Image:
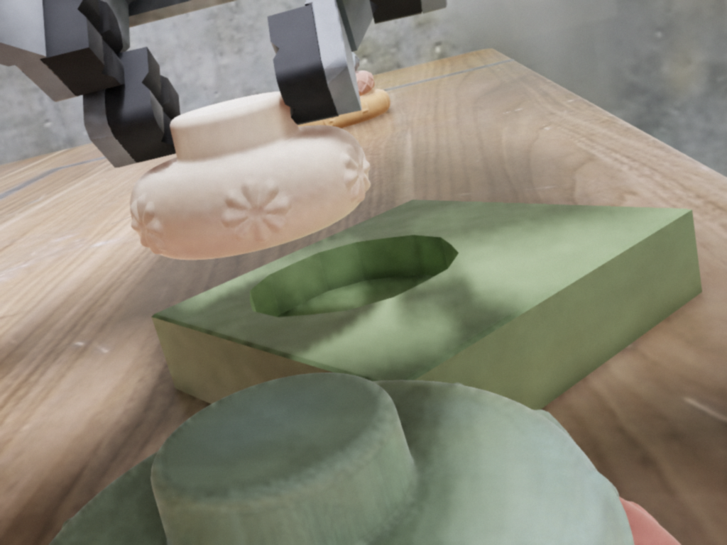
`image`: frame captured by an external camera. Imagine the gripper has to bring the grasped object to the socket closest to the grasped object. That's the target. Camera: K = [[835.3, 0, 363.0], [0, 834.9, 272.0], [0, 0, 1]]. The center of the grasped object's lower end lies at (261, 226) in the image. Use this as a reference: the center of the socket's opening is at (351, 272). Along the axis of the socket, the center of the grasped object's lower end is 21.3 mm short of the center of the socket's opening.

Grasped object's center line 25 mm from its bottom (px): (230, 114)
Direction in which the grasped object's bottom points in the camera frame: [0.22, 0.93, 0.31]
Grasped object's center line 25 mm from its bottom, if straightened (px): (229, 114)
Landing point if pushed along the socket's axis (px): (286, 314)
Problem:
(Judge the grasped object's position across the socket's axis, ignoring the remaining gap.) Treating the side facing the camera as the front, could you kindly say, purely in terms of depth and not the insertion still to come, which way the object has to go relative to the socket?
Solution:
Toward the back
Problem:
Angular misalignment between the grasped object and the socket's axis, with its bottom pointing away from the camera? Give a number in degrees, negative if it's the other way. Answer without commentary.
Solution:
+1
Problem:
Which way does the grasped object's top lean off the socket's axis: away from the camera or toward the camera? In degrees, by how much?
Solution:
Toward, 1°
